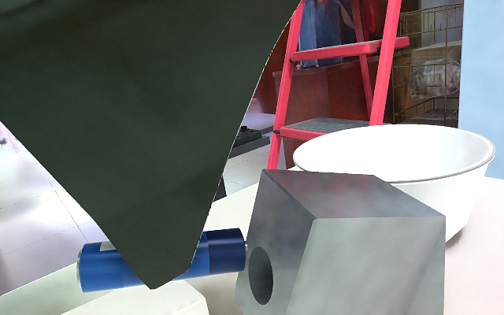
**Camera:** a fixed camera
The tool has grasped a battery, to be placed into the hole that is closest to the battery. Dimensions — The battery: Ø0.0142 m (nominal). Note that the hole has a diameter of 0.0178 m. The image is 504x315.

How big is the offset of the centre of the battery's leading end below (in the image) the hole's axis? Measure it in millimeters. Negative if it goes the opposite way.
-8.6
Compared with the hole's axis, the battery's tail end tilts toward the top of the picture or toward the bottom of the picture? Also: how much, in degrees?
down, 3°
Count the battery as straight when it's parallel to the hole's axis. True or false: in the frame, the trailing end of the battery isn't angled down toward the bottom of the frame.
False
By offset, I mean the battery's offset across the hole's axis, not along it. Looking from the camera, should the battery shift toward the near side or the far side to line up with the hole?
Near side
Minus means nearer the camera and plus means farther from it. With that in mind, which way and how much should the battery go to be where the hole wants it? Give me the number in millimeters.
-3.6 mm
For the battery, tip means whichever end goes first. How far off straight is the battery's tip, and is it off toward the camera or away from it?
11°, toward the camera
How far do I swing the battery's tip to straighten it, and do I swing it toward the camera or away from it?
11°, away from the camera
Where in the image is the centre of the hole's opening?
(259,274)
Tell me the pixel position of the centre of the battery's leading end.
(245,248)
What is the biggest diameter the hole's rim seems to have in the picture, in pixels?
59 px
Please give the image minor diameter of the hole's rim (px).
24 px
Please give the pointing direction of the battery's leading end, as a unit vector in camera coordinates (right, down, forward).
[0.96, -0.04, 0.26]
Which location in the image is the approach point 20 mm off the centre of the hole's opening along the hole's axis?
(199,281)
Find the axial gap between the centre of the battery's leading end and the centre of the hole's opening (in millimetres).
2.7 mm
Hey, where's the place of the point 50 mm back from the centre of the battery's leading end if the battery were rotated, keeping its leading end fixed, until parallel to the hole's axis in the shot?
(78,258)
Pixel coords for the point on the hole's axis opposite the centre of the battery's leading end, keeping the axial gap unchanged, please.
(252,275)
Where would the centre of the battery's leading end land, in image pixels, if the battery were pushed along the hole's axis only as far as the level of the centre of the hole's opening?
(253,248)
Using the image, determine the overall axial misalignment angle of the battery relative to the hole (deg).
12°
